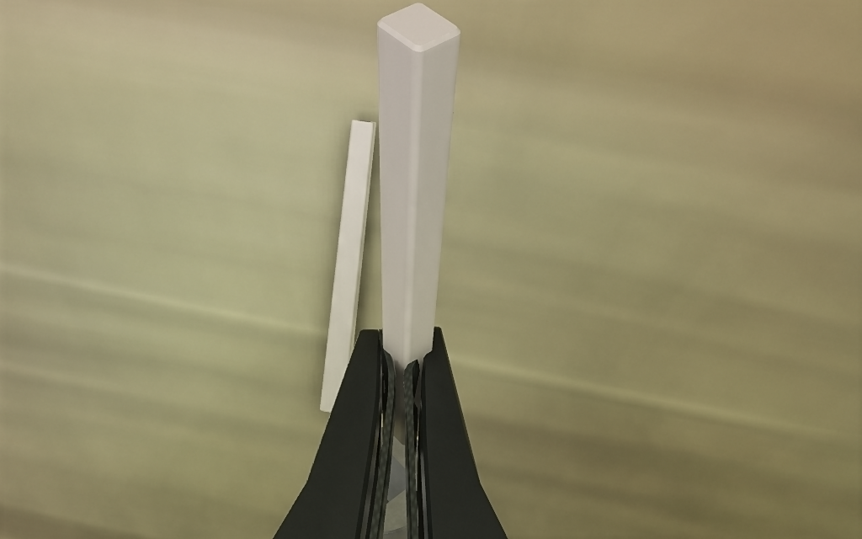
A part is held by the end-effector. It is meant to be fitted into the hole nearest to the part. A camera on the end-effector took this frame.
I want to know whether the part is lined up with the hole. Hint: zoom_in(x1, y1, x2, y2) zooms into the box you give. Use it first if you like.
zoom_in(260, 239, 560, 539)
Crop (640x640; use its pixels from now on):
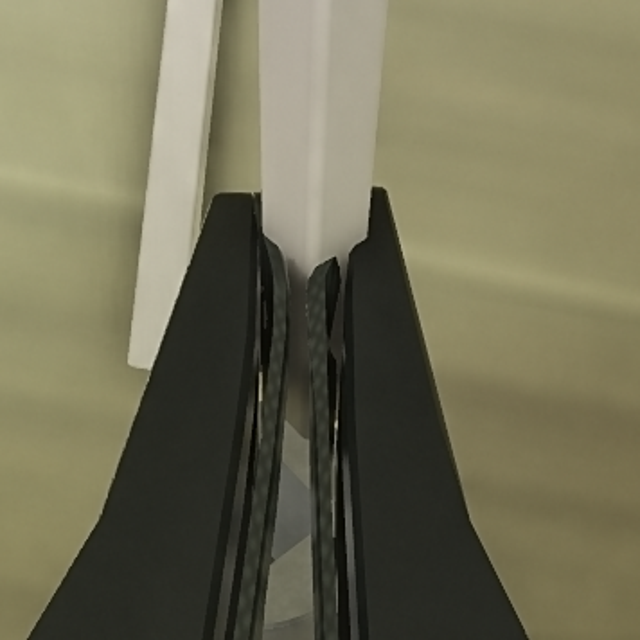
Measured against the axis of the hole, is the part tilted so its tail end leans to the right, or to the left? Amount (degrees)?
0°
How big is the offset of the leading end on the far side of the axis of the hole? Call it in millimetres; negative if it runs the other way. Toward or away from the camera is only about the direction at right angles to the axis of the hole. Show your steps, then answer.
Leading end at (308, 402), hole at (253, 507)
Gap along the axis ≈ 28.8 mm
Pushed straight in, it lands at (300, 563)
Its miss has a component of 55.4 px nearer to the camera
Scale that way ≈ 8.97 px/mm
Offset = 55.4 / 8.97 = 6.2 mm
Answer: -6.2
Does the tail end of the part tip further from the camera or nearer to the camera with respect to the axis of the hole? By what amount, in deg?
3° nearer
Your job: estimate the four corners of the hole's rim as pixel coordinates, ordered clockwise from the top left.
(173, 498), (260, 437), (334, 515), (247, 582)
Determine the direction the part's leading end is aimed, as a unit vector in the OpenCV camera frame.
[-0.04, 0.66, 0.75]
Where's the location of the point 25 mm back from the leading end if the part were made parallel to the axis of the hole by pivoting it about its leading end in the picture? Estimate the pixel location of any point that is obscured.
(317, 222)
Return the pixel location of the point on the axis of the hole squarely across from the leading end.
(255, 342)
